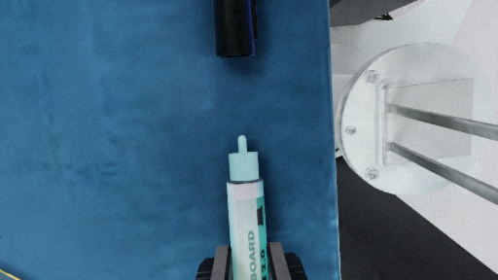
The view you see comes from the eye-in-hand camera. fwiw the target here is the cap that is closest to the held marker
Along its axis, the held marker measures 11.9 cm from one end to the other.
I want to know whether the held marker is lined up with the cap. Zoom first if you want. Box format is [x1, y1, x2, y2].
[150, 0, 400, 250]
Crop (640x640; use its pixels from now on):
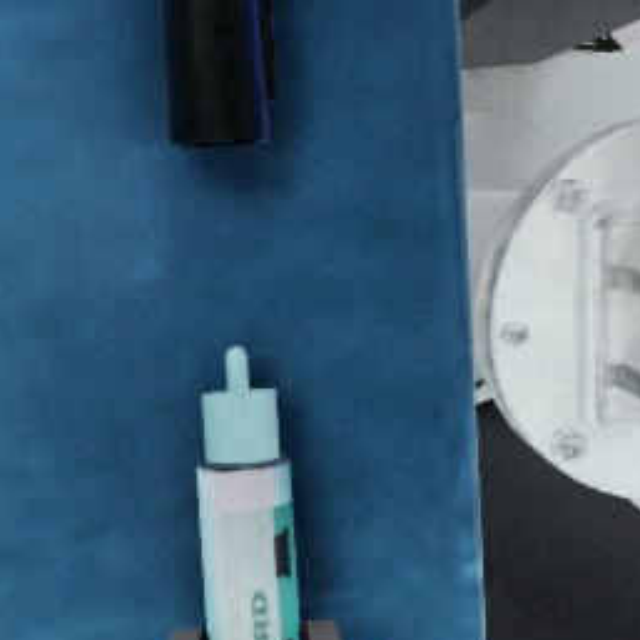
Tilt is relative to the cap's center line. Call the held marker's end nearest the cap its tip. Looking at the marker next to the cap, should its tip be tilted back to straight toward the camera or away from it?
Its tip should be tilted back toward the camera.
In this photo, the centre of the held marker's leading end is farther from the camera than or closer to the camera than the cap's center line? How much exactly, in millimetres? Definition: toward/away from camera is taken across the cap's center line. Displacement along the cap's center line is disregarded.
Unclear from this view: probably between 20 mm closer and 9 mm farther. I'd look again from closer, or from another side.
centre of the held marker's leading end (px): [235, 346]
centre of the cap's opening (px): [219, 143]
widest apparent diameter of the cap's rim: 85 px
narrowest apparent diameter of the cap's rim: 5 px
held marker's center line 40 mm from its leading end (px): [250, 578]
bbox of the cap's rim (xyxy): [176, 140, 261, 147]
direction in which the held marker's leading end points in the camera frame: [-0.06, -1.00, -0.01]
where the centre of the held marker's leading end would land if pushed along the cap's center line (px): [221, 143]
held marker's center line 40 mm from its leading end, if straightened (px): [251, 560]
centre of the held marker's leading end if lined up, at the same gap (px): [233, 346]
